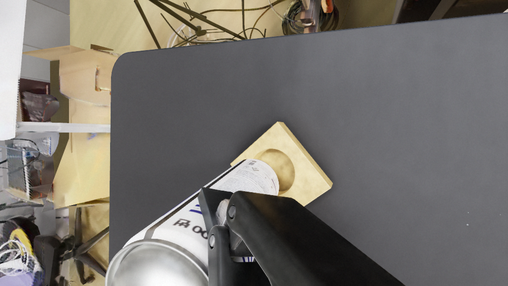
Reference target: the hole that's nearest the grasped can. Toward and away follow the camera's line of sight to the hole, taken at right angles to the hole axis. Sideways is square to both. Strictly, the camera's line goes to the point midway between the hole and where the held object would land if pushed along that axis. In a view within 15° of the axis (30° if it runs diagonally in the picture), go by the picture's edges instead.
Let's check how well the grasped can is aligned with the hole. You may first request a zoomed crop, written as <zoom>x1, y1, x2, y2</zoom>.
<zoom>80, 36, 330, 286</zoom>
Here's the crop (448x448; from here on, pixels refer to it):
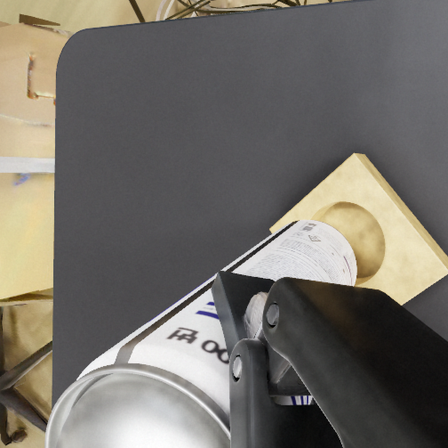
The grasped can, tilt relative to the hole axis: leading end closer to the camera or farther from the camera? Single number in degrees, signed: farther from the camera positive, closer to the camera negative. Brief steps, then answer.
Leading end at (311,264)
50 mm back along its center line: (288,293)
If it were straight, that would be at (272,284)
The difference has a component of 9.5 px closer to the camera
At about 1.63 px/mm, that's 9.5 / 1.63 = 5.8 mm
Its tail end leans asin(5.8 / 50) = 7° that way, so its leading end points farther from the camera
=> 7
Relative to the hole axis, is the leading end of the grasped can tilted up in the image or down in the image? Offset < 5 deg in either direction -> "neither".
up
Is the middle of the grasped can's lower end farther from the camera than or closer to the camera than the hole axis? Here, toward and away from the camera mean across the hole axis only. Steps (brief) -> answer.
Leading end at (311,264), hole at (343,244)
Gap along the axis ≈ 40.0 mm
Pushed straight in, it lands at (333,252)
Its miss has a component of 12.6 px farther from the camera
Scale that way ≈ 1.26 px/mm
Offset = 12.6 / 1.26 = 10.0 mm
=> farther
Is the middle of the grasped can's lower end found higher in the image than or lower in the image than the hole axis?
lower
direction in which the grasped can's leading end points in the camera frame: [0.24, -0.13, 0.96]
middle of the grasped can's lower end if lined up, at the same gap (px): (322,254)
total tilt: 11 deg
